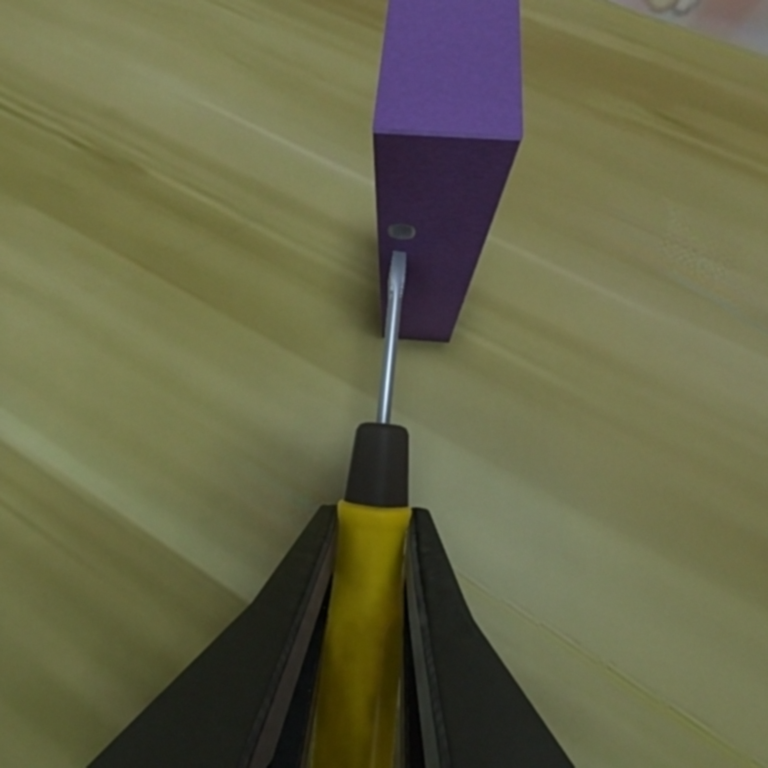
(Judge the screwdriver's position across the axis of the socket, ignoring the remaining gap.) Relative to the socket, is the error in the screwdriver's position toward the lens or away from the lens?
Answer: Away from the lens
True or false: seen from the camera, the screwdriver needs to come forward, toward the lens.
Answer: True
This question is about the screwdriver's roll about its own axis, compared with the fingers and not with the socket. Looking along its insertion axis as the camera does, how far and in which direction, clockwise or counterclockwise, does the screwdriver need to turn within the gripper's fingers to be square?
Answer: It needs to turn 8° counterclockwise in the fingers.
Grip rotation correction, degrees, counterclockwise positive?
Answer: +8°
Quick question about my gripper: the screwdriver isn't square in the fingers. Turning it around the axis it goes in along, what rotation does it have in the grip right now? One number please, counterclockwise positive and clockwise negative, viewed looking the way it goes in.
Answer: -8°
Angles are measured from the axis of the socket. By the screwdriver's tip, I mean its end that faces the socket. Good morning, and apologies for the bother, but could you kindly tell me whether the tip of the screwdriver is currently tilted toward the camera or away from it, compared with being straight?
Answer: Toward
